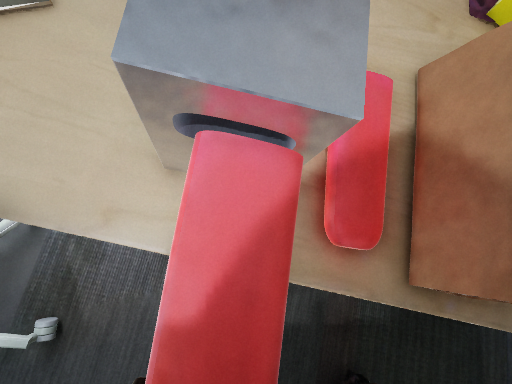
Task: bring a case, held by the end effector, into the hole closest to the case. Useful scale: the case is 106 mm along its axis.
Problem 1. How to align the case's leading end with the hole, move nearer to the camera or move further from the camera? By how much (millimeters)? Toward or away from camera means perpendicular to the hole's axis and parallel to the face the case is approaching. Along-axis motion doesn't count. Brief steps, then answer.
Leading end at (249, 151), hole at (235, 136)
Gap along the axis ≈ 4.2 mm
Pushed straight in, it lands at (251, 141)
Its miss has a component of 2.5 px further from the camera
Scale that way ≈ 1.04 px/mm
Offset = 2.5 / 1.04 = 2.4 mm
Final answer: Nearer, 2.4 mm
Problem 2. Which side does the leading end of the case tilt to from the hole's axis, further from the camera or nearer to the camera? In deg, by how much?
Further, 7 deg
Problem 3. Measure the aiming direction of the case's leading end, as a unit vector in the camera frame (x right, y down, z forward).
[0.13, -0.93, 0.34]
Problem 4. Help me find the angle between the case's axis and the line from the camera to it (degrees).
62 deg
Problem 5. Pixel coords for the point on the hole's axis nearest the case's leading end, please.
(233, 146)
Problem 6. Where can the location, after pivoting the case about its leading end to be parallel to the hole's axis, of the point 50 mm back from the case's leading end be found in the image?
(229, 285)
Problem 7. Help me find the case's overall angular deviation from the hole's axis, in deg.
7 deg
